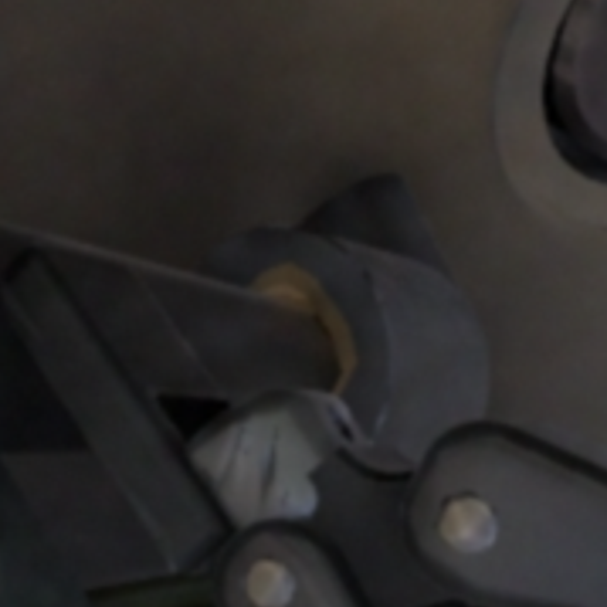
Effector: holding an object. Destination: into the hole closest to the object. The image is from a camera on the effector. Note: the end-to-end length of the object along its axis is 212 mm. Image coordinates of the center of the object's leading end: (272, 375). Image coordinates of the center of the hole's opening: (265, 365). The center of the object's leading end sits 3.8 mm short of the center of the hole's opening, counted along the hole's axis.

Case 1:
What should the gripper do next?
Tilt the object's back end 9° away from the camera, pivoting on its leading end. Shift the object 2 mm up in the image and 4 mm away from the camera. Then push it straight in.
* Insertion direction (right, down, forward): [0.55, 0.06, 0.83]
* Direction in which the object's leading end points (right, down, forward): [0.41, 0.06, 0.91]
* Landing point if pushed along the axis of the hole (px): (283, 376)
